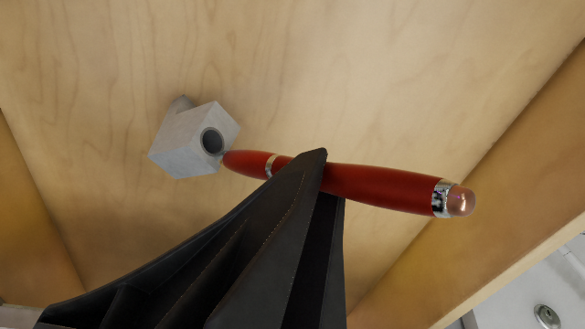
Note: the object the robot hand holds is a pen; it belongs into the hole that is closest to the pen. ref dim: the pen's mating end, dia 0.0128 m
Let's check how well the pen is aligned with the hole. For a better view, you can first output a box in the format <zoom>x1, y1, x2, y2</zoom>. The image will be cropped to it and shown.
<zoom>190, 100, 290, 200</zoom>
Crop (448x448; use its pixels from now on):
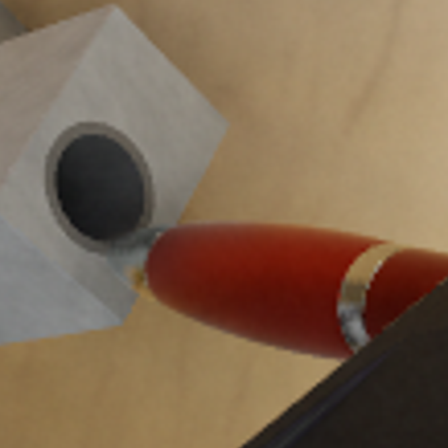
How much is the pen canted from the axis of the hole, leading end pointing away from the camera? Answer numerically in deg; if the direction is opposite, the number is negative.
13
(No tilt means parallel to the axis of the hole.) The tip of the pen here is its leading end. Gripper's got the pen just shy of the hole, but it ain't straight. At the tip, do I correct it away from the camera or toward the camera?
Toward
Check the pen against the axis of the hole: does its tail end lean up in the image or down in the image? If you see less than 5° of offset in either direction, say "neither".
Down
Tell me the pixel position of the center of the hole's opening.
(101, 188)
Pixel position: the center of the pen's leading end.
(119, 255)
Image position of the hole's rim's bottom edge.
(114, 242)
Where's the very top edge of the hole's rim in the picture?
(87, 133)
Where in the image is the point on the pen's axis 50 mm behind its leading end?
(370, 301)
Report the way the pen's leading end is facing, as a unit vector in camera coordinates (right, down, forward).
[-0.65, -0.11, 0.76]
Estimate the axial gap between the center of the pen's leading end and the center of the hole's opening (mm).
2 mm
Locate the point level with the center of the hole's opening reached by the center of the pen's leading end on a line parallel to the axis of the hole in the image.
(106, 258)
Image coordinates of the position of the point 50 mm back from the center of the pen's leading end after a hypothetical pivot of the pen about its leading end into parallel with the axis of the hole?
(436, 191)
